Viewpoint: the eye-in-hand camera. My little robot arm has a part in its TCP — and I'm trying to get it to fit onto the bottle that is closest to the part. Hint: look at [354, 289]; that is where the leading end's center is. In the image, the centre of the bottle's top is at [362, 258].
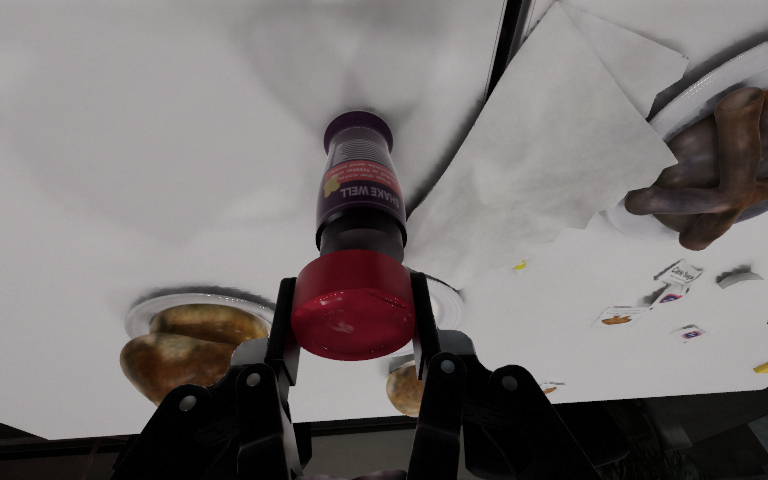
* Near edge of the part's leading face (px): [353, 248]
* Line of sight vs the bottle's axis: 50°
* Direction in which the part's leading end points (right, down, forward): [-0.07, -0.69, 0.72]
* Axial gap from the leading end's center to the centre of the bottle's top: 26 mm
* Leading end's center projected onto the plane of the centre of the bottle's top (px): [354, 244]

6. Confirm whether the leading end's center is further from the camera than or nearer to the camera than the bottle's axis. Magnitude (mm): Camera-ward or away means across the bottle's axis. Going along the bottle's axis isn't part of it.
10 mm nearer

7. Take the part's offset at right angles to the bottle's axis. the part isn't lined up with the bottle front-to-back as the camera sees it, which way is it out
forward, toward the camera

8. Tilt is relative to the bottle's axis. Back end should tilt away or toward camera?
away

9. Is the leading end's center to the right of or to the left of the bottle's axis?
Left

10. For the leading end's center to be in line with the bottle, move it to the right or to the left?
Right
